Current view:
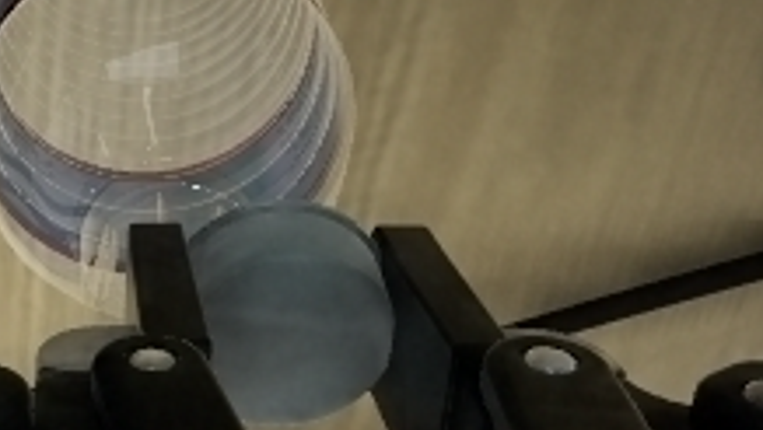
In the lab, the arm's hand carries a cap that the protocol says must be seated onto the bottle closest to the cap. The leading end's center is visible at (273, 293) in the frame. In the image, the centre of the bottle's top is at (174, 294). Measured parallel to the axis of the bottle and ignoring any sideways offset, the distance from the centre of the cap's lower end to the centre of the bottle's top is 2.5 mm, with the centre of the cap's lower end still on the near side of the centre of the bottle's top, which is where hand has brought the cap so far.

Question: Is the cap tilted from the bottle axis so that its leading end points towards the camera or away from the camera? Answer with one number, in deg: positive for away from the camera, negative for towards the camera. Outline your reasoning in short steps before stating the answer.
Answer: Leading end at (273, 293)
10 mm back along its center line: (284, 337)
If it were straight, that would be at (283, 338)
The difference has a component of 0.6 px towards the camera
At about 6.25 px/mm, that's 0.6 / 6.25 = 0.1 mm
Its rear end leans asin(0.1 / 10) = 1° that way, so its leading end points away from the camera
So: 1
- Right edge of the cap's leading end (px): (386, 275)
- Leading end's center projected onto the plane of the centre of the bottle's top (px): (271, 282)
